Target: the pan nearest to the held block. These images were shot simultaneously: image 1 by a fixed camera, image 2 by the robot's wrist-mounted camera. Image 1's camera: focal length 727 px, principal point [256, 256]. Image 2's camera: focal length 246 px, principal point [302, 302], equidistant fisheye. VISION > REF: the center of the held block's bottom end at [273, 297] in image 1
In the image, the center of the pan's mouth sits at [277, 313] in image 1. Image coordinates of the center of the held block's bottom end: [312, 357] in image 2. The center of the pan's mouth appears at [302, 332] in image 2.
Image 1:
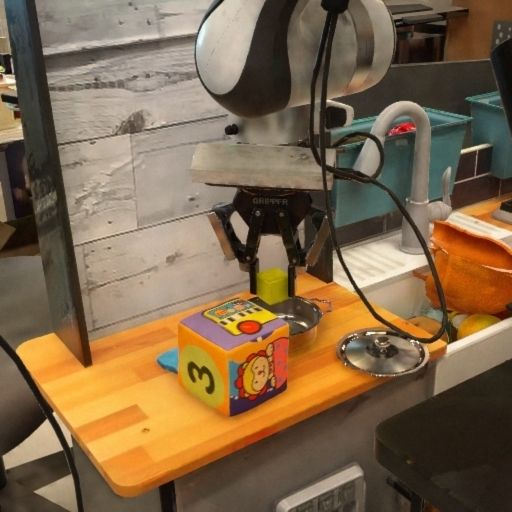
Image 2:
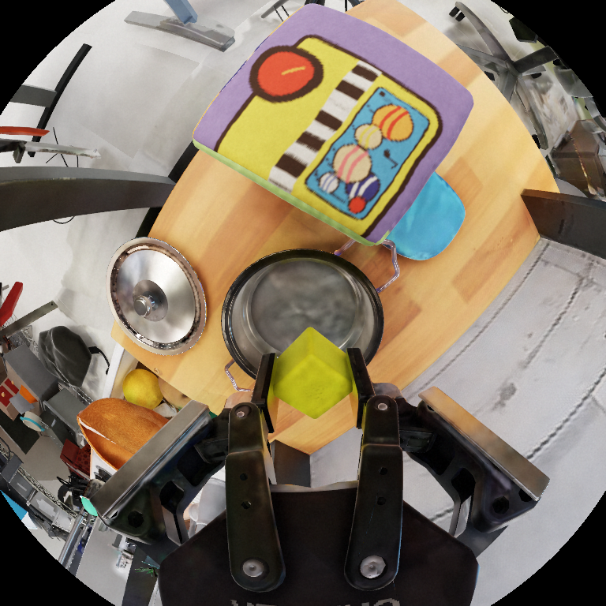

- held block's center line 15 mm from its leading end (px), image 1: [273, 285]
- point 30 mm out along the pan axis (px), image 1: [276, 290]
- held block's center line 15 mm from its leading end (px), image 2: [312, 373]
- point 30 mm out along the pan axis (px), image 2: [301, 362]
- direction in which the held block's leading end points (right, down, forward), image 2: [0.01, -0.36, 0.93]
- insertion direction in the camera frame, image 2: [0.01, -0.38, 0.93]
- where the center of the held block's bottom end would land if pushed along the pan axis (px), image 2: [311, 341]
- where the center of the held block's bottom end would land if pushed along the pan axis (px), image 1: [273, 310]
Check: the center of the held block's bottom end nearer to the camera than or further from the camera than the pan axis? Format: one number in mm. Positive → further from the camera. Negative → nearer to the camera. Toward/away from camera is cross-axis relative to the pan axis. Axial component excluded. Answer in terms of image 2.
6.1
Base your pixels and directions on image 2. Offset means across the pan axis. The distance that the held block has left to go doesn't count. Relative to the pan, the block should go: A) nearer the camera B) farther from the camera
A
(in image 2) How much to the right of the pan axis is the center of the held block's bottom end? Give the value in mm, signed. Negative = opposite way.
5.6
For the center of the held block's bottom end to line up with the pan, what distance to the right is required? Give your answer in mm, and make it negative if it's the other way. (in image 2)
-5.6
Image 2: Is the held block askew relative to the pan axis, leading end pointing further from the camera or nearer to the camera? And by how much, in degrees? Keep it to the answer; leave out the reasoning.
1 degree further
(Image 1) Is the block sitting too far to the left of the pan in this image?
Yes
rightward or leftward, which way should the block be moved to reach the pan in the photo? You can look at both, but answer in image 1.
rightward
